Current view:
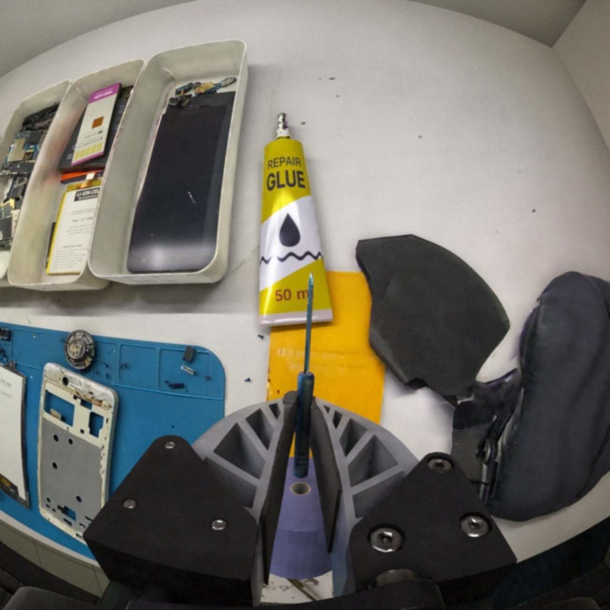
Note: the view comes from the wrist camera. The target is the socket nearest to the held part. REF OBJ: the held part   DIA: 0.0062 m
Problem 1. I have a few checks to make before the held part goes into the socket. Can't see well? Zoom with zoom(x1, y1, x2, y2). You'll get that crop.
zoom(250, 410, 350, 510)
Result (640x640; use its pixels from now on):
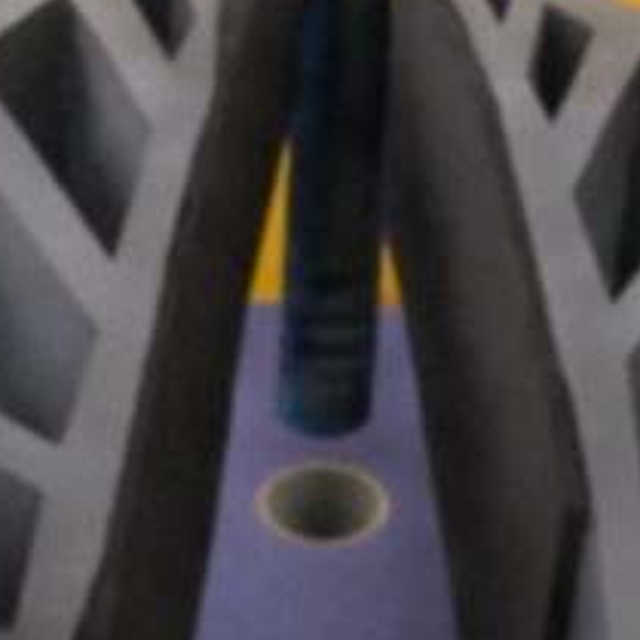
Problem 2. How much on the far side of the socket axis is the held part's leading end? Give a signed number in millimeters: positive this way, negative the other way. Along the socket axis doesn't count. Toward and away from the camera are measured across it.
0
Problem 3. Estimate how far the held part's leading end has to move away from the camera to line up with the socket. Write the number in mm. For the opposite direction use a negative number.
0
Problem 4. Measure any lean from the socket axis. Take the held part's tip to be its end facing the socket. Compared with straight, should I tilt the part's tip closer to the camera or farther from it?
Farther from the camera.
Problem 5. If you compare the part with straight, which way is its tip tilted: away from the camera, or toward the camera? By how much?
Toward the camera, 3.0 degrees
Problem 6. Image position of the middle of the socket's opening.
(322, 503)
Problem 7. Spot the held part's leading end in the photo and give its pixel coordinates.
(323, 416)
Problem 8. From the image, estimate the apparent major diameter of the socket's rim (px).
115 px
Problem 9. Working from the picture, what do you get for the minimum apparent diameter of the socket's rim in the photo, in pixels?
71 px
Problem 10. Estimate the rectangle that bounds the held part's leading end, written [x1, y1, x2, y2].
[275, 389, 372, 443]
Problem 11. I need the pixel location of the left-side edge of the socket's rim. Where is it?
(265, 499)
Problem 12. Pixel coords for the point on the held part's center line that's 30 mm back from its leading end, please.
(347, 6)
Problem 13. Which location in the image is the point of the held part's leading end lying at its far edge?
(325, 389)
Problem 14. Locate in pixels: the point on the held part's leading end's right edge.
(372, 418)
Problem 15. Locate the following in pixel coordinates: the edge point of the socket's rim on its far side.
(325, 468)
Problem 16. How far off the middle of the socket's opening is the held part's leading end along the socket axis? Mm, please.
8 mm
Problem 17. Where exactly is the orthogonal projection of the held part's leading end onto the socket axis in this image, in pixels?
(328, 419)
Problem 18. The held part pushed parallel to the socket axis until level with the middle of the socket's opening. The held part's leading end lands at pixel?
(318, 500)
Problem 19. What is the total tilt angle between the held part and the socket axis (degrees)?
3.0°
